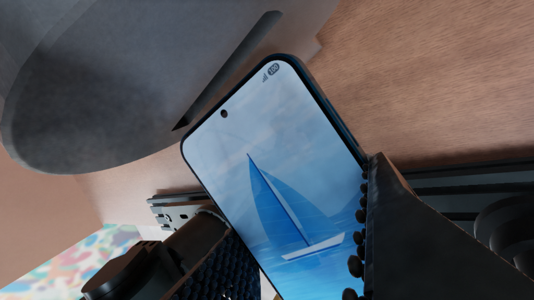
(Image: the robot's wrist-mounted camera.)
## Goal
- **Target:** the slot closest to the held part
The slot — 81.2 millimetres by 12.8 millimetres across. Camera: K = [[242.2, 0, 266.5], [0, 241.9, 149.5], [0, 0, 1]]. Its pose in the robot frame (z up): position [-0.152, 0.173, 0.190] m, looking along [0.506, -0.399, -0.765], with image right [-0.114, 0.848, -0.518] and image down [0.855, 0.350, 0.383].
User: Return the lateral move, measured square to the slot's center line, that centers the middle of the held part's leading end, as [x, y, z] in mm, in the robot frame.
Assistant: [-0.4, 0.3, -1.8]
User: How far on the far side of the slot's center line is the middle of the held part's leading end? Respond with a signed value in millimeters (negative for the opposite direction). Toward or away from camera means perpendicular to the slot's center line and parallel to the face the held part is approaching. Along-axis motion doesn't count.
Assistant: -1.0
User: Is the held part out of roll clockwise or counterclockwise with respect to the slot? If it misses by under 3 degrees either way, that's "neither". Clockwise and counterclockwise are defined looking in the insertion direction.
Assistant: Clockwise
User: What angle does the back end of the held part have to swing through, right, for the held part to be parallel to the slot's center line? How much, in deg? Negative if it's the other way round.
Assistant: 1
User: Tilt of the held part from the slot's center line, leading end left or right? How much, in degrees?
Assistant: Right, 1 degree
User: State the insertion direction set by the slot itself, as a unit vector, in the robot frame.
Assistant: [-0.64, -0.76, 0.00]
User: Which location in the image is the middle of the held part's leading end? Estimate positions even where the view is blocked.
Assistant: (223, 99)
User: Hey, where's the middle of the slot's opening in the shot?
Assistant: (216, 83)
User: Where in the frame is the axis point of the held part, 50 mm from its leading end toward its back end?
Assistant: (286, 193)
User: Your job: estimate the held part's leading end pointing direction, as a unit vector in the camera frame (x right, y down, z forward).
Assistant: [-0.56, -0.83, -0.03]
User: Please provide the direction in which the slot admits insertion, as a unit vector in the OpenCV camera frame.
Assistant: [-0.57, -0.82, -0.02]
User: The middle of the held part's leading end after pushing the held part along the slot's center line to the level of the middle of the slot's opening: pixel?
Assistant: (213, 85)
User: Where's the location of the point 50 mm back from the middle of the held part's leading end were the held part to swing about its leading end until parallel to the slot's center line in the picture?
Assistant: (288, 191)
